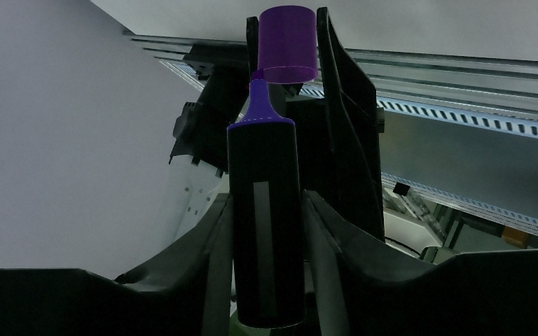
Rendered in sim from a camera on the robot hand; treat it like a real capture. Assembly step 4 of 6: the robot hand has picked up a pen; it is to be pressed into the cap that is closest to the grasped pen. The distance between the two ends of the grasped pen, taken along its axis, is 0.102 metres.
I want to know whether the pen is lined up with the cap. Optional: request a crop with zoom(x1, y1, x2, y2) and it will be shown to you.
zoom(180, 0, 400, 220)
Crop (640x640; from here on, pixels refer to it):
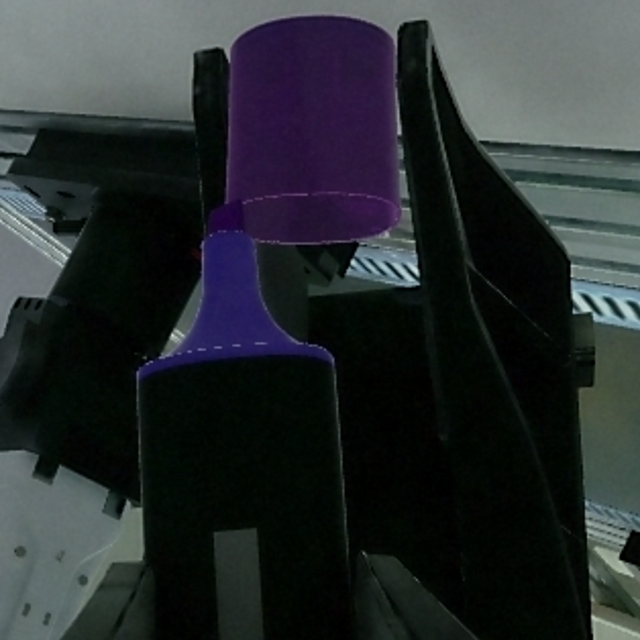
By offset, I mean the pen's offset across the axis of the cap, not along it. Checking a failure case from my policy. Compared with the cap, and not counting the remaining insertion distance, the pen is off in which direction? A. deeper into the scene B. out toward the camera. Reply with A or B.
B
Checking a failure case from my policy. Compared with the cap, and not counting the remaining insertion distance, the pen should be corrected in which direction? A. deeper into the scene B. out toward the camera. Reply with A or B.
A
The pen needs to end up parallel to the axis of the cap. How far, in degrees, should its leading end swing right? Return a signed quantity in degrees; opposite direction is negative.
4
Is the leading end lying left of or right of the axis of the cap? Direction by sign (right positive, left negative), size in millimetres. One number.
-12.9
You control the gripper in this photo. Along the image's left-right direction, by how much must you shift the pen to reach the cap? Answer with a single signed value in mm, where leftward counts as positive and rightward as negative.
-12.9 mm
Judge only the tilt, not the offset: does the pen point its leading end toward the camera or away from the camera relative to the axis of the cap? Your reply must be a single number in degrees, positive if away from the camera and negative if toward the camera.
1
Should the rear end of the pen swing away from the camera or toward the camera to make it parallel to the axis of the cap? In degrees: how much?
away, 1°
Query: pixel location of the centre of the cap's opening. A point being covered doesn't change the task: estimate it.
[312, 219]
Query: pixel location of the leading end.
[226, 201]
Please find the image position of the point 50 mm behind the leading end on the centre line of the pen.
[245, 537]
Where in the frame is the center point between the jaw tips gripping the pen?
[246, 542]
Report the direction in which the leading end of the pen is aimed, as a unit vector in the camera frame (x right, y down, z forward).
[-0.06, -0.96, 0.27]
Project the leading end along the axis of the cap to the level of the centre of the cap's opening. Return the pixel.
[226, 188]
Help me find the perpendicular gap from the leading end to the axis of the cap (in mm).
15.7 mm
